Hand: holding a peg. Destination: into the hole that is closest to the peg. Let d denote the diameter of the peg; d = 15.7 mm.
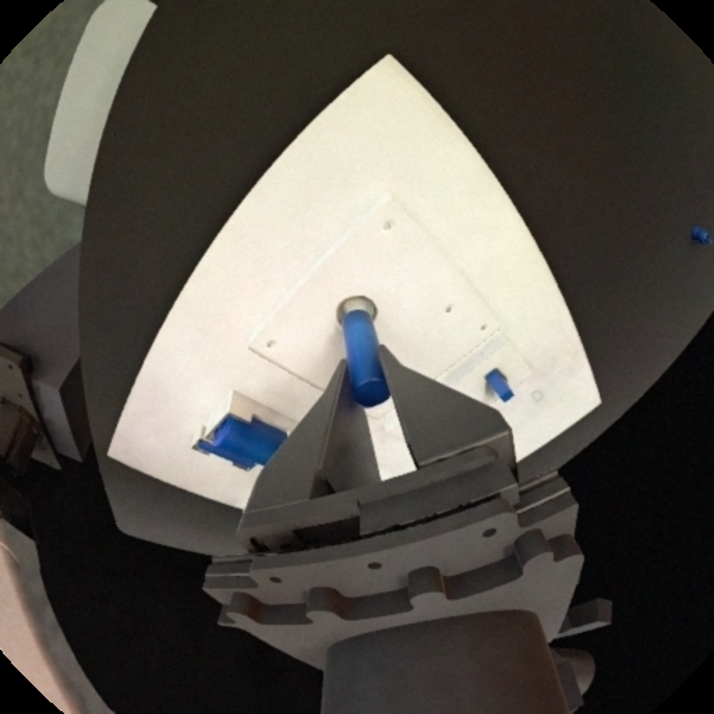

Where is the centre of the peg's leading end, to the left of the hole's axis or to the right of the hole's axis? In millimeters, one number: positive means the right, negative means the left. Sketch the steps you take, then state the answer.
Leading end at (357, 322), hole at (356, 313)
Gap along the axis ≈ 10.6 mm
Pushed straight in, it lands at (354, 311)
Its miss has a component of 1.0 px to the left
Scale that way ≈ 1.89 px/mm
Offset = 1.0 / 1.89 = 0.5 mm
So: -0.5

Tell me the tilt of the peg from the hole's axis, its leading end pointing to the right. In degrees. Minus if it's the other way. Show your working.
Leading end at (357, 322)
30 mm back along its center line: (365, 361)
If it were straight, that would be at (365, 361)
The difference has a component of 0.3 px to the right
At about 2.34 px/mm, that's 0.3 / 2.34 = 0.1 mm
Its back end leans asin(0.1 / 30) = 0° that way
So: 0

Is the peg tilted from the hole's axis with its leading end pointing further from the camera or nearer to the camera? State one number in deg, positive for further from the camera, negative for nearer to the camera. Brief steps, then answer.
If it were straight, the peg would be seen about 35° from end-on
It's seen about 35° from end-on
Its back end leans 35 - 35 = 0°
So: 0

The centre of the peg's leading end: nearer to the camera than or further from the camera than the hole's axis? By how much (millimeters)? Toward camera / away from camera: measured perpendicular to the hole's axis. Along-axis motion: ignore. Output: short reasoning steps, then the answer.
Leading end at (357, 322), hole at (356, 313)
Gap along the axis ≈ 10.6 mm
Pushed straight in, it lands at (354, 311)
Its miss has a component of 2.8 px nearer to the camera
Scale that way ≈ 1.58 px/mm
Offset = 2.8 / 1.58 = 1.8 mm
So: 1.8 mm nearer

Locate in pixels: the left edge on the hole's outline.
(339, 317)

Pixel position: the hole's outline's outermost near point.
(353, 298)

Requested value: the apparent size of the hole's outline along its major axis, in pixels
35

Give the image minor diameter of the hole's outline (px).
29

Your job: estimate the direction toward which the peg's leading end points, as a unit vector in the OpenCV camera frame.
[-0.12, -0.64, 0.76]

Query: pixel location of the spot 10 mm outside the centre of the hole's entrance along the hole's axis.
(358, 324)

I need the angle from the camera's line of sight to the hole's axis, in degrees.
34

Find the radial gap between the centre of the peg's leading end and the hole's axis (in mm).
1.9
